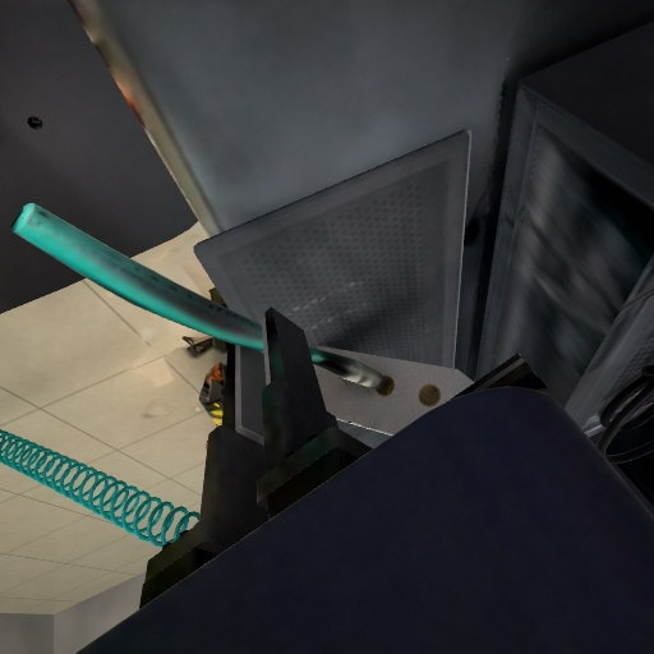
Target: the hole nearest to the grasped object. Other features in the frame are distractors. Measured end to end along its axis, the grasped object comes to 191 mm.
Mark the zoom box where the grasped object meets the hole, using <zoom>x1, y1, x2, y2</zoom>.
<zoom>310, 330, 440, 460</zoom>
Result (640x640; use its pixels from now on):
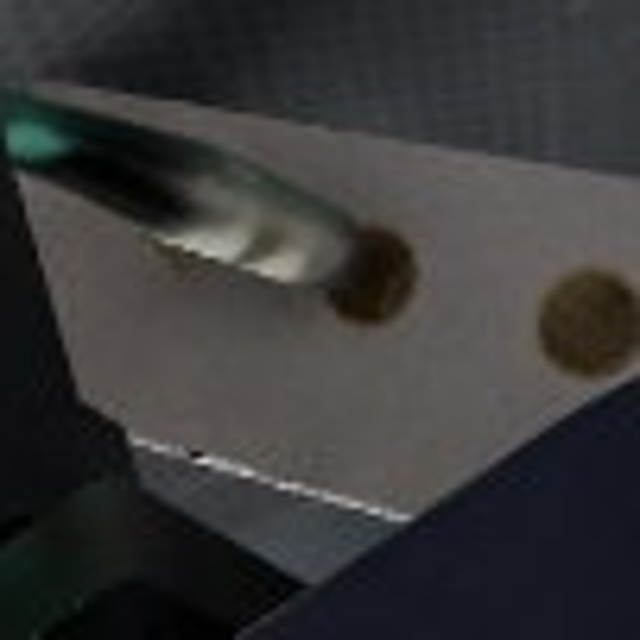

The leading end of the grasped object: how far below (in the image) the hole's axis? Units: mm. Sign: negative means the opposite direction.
-0.5

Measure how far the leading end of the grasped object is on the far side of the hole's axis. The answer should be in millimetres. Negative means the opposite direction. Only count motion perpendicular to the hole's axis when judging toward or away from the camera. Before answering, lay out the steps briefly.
Leading end at (323, 247), hole at (368, 275)
Gap along the axis ≈ 5.9 mm
Pushed straight in, it lands at (346, 259)
Its miss has a component of 27.4 px further from the camera
Scale that way ≈ 7.17 px/mm
Offset = 27.4 / 7.17 = 3.8 mm
Answer: 3.8
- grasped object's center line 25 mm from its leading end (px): (214, 200)
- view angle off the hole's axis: 31°
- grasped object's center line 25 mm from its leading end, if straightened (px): (215, 192)
